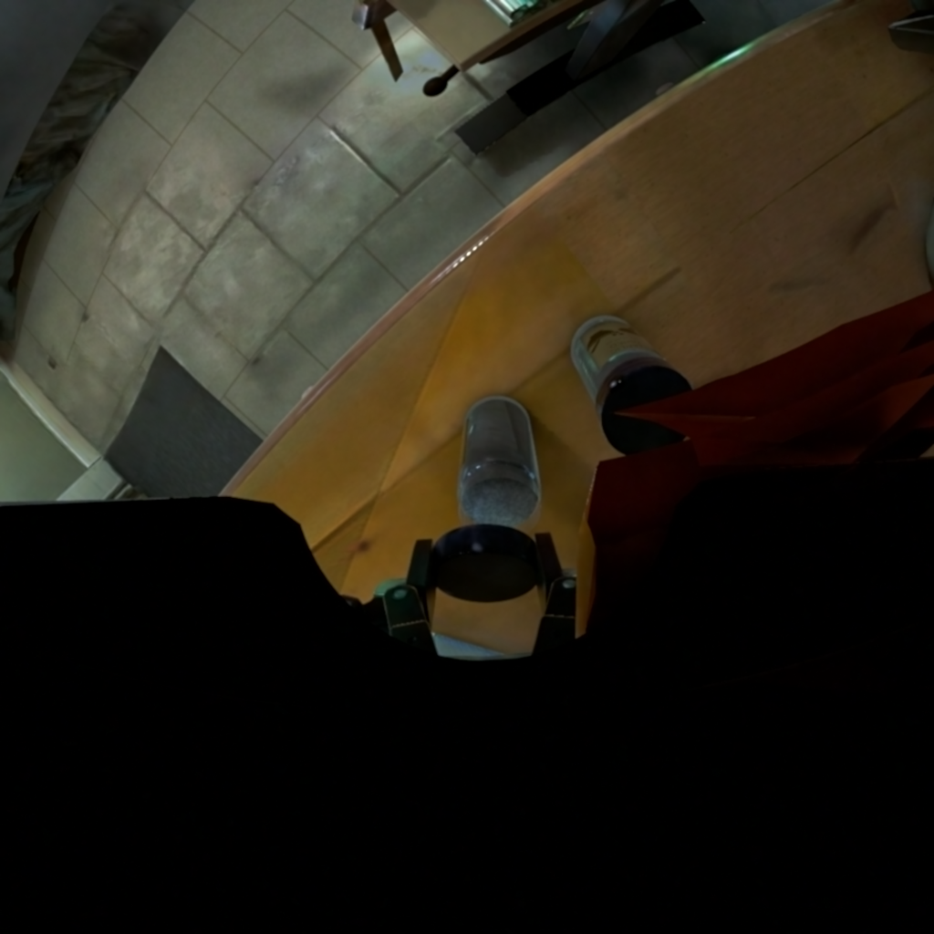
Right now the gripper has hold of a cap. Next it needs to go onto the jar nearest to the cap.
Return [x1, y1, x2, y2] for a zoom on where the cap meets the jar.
[400, 410, 590, 600]
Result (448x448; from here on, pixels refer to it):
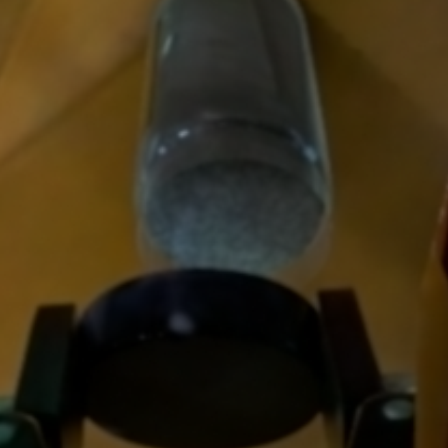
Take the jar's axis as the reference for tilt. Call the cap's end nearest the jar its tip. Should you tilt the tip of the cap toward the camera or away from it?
away
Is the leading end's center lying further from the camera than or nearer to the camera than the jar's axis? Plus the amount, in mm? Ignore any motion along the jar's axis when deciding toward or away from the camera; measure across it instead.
0.6 mm nearer
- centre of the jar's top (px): [233, 214]
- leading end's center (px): [201, 337]
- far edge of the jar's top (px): [233, 282]
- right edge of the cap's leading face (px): [325, 336]
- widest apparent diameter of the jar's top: 176 px
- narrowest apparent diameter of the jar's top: 140 px
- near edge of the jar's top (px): [233, 139]
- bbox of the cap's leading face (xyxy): [77, 265, 324, 397]
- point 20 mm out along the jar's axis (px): [235, 276]
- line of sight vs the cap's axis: 58 deg
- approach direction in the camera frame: [0.04, -0.54, 0.84]
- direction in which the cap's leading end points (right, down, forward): [0.03, -0.74, 0.67]
